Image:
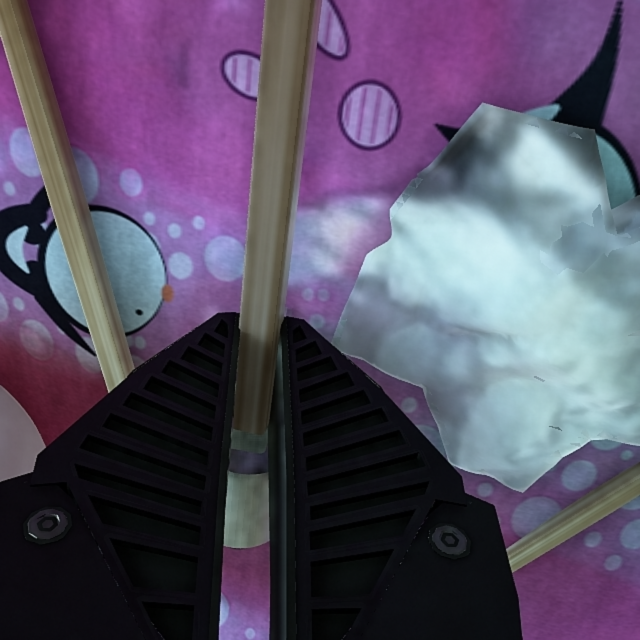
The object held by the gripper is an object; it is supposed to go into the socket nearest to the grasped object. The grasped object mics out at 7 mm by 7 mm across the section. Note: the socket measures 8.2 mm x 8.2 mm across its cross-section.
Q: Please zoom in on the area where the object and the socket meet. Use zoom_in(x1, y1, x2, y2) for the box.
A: zoom_in(190, 330, 340, 480)
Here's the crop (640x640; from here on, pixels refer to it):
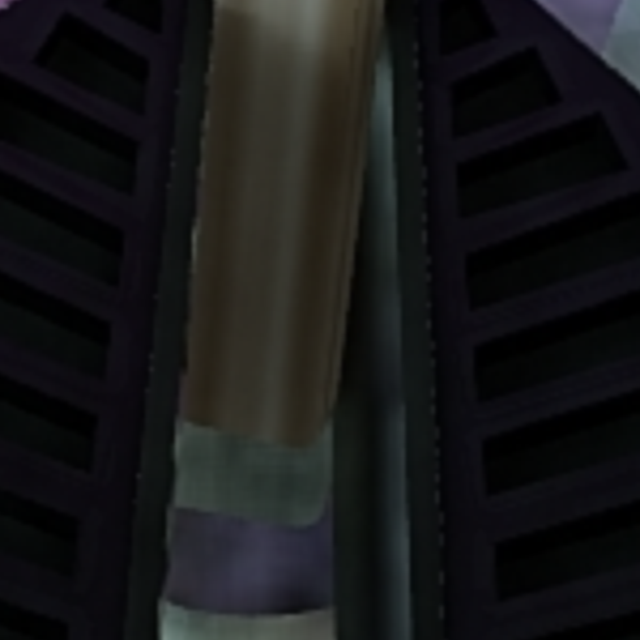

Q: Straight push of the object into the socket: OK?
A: No. Roll the object 5° counterclockwise, as seen from its tail end. Then guide it straight in.

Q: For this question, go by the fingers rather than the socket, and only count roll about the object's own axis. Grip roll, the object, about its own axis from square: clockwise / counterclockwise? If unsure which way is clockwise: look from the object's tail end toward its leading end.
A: clockwise
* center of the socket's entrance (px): (248, 454)
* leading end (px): (259, 417)
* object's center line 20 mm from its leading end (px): (293, 82)
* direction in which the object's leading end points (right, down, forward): [-0.13, 0.81, 0.57]
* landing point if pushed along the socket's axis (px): (256, 453)
